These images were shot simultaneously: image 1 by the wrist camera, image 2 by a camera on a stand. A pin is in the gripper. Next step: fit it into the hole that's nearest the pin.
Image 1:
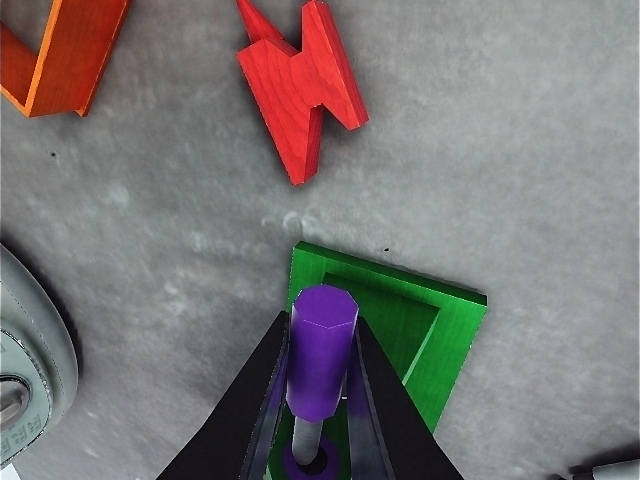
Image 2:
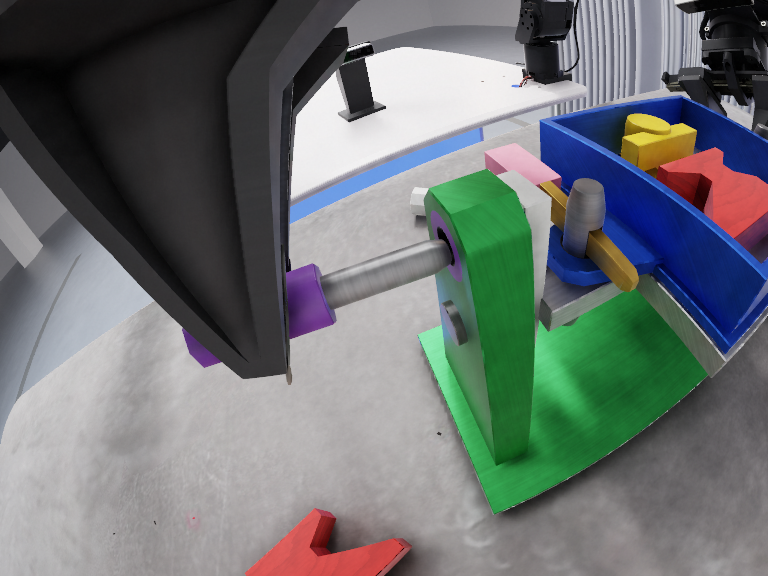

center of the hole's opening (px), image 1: (311, 458)
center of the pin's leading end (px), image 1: (303, 456)
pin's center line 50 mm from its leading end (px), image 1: (320, 344)
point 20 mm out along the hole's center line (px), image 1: (318, 416)
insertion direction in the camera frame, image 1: [-0.11, 0.88, 0.47]
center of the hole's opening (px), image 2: (446, 246)
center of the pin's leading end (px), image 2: (447, 251)
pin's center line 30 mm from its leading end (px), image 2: (321, 294)
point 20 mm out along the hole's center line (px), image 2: (367, 278)
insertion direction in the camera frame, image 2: [0.92, -0.38, 0.01]
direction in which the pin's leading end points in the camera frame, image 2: [0.94, -0.33, 0.05]
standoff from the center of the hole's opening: 1 mm
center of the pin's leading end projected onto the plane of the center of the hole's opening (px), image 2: (450, 250)
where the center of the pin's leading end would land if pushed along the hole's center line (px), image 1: (303, 457)
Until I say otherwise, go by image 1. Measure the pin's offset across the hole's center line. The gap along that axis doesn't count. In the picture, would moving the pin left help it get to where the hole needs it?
No
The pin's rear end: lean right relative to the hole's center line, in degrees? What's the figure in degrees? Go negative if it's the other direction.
0
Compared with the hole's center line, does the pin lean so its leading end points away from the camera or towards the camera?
away
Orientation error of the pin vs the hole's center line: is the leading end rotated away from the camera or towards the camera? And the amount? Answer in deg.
away, 4 degrees
